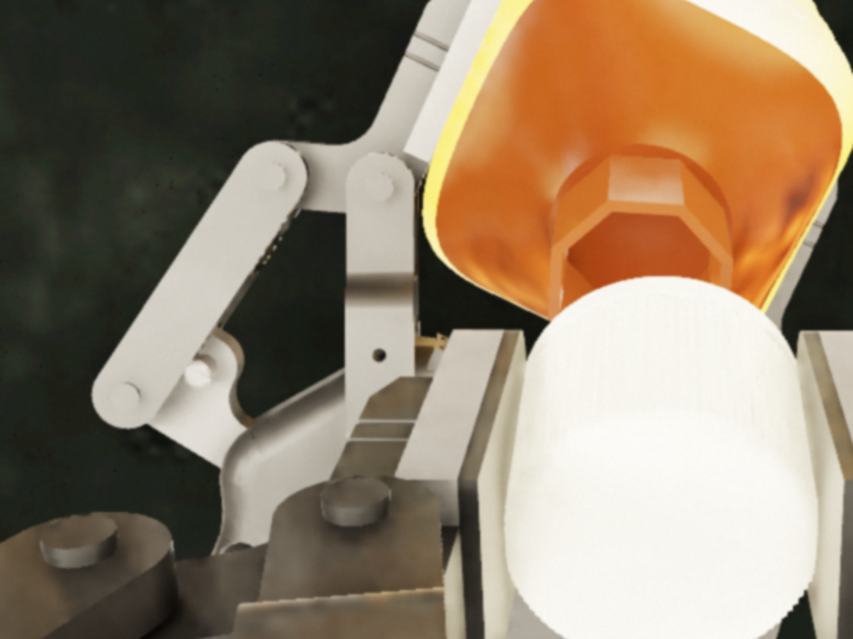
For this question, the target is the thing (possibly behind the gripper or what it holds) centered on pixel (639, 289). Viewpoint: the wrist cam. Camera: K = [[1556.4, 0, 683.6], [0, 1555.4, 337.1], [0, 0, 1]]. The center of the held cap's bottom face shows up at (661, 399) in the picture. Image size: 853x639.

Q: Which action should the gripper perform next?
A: Tilt the held cap's rear end 9° nearer to the camera, pivoting on its leading end. Move the held cap 2.4 mm to the left and 2.3 mm nearer to the camera. Then guide it straight on.
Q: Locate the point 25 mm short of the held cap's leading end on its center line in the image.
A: (662, 547)
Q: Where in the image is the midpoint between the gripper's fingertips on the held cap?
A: (661, 445)
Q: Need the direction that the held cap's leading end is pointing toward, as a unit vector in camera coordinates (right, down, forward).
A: [-0.02, -0.50, 0.87]
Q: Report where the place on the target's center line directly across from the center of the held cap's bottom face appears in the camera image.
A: (638, 379)
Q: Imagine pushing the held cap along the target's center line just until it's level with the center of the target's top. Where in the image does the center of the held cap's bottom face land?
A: (659, 307)
